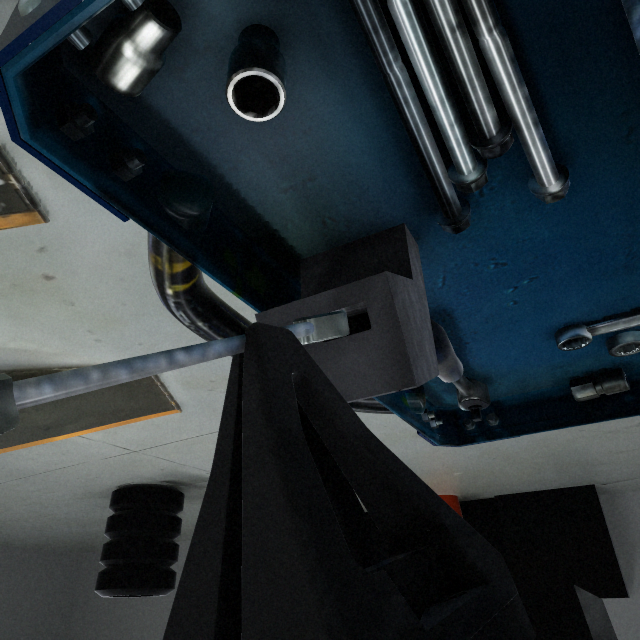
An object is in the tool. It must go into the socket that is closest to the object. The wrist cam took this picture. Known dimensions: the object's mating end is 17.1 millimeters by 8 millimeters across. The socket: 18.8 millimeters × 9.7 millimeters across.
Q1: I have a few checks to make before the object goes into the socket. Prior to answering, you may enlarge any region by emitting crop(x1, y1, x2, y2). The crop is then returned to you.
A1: crop(220, 220, 410, 410)
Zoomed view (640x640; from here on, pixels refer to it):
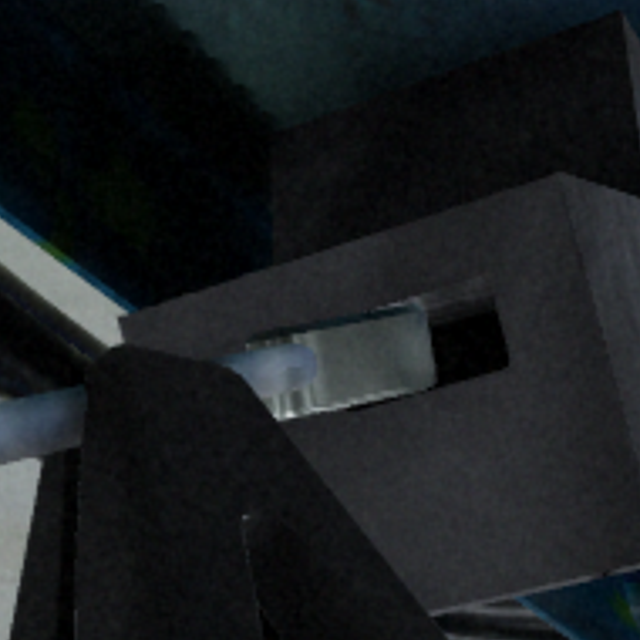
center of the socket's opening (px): [415, 345]
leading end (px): [384, 350]
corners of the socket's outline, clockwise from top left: [323, 325], [487, 274], [512, 367], [346, 414]
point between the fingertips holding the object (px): [141, 392]
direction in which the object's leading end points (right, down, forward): [0.49, -0.10, 0.86]
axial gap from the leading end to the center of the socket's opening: 8.4 mm
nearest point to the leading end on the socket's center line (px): [385, 346]
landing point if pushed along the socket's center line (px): [414, 349]
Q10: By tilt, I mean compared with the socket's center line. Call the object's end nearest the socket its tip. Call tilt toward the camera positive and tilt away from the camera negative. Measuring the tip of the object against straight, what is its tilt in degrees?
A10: +6°
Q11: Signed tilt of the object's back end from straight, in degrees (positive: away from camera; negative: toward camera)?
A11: +6°
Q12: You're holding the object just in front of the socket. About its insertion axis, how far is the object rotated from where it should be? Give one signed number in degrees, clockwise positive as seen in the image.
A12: +7°
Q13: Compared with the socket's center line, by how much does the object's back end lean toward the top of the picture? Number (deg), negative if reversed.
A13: -6
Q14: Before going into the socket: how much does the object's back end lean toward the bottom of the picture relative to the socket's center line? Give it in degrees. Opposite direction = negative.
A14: 6
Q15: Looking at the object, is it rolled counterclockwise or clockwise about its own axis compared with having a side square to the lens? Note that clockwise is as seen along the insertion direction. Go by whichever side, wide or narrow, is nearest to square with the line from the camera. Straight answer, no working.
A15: clockwise
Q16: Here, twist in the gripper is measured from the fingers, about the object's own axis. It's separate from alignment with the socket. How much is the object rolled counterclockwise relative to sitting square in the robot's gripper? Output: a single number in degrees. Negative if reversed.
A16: -20
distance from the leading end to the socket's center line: 0.4 mm
